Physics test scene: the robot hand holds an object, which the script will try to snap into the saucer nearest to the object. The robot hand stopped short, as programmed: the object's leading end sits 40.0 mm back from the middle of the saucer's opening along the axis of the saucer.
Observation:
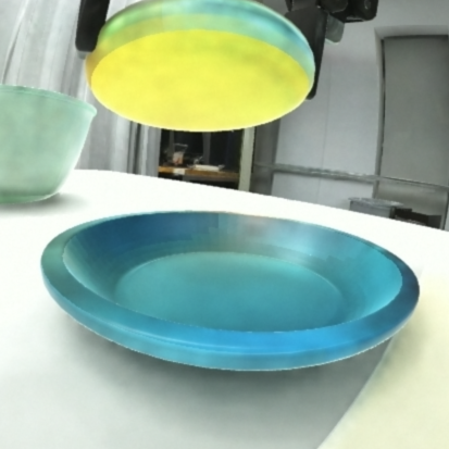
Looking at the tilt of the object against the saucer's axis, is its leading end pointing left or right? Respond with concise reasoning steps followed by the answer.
Leading end at (201, 102)
10 mm back along its center line: (201, 75)
If it were straight, that would be at (204, 73)
The difference has a component of 3.2 px left
At about 3.04 px/mm, that's 3.2 / 3.04 = 1.1 mm
Its tail end leans asin(1.1 / 10) = 6° that way, so its leading end points right
Answer: Right

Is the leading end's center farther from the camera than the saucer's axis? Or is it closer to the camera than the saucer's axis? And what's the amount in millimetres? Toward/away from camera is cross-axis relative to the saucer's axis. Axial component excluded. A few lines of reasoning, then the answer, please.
Leading end at (201, 102), saucer at (241, 242)
Gap along the axis ≈ 40.0 mm
Pushed straight in, it lands at (190, 224)
Its miss has a component of 13.1 px farther from the camera
Scale that way ≈ 0.77 px/mm
Offset = 13.1 / 0.77 = 17.0 mm
Answer: Farther, 17.0 mm

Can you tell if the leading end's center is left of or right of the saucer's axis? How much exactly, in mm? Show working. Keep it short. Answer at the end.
Leading end at (201, 102), saucer at (241, 242)
Gap along the axis ≈ 40.0 mm
Pushed straight in, it lands at (190, 224)
Its miss has a component of 51.4 px left
Scale that way ≈ 3.37 px/mm
Offset = 51.4 / 3.37 = 15.3 mm
Answer: Left, 15.3 mm

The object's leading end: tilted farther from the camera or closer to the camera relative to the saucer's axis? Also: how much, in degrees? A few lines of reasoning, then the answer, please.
Leading end at (201, 102)
10 mm back along its center line: (201, 75)
If it were straight, that would be at (204, 73)
The difference has a component of 2.1 px farther from the camera
At about 0.96 px/mm, that's 2.1 / 0.96 = 2.2 mm
Its tail end leans asin(2.2 / 10) = 13° that way, so its leading end points closer to the camera
Answer: Closer, 13°

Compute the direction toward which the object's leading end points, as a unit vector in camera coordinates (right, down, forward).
[0.02, 1.00, -0.05]

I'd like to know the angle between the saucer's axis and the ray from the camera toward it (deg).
75°

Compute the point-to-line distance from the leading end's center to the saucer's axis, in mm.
22.8 mm

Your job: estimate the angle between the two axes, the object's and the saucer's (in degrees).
14°
